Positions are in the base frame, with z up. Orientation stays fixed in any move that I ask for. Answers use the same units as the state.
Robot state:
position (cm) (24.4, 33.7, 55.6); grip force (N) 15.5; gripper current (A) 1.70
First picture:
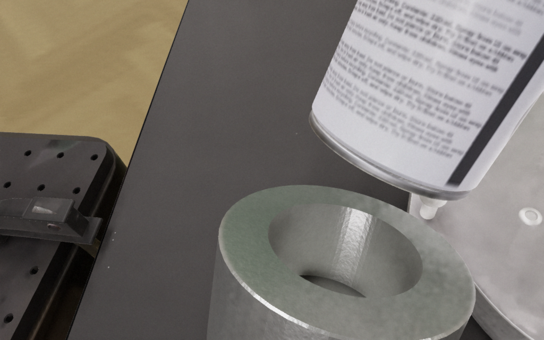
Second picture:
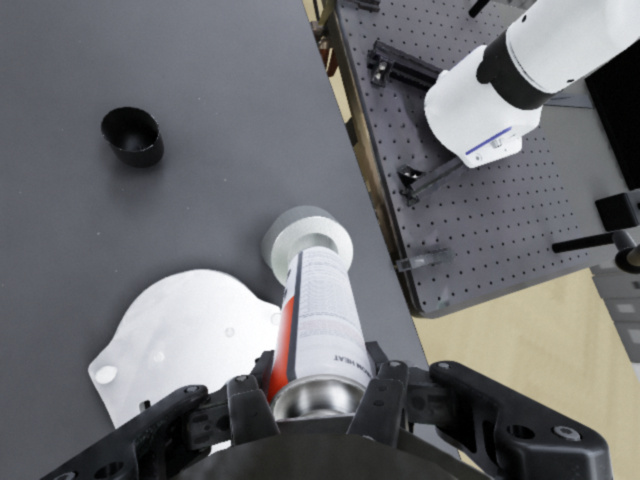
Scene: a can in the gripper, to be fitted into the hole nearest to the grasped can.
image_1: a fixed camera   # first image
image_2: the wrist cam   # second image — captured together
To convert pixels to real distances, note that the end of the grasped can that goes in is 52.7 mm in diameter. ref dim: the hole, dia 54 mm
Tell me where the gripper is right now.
(24.4, 33.7, 55.6)

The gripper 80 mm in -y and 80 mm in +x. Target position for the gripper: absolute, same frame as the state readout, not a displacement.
(32.4, 25.7, 55.6)

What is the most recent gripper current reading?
1.70 A
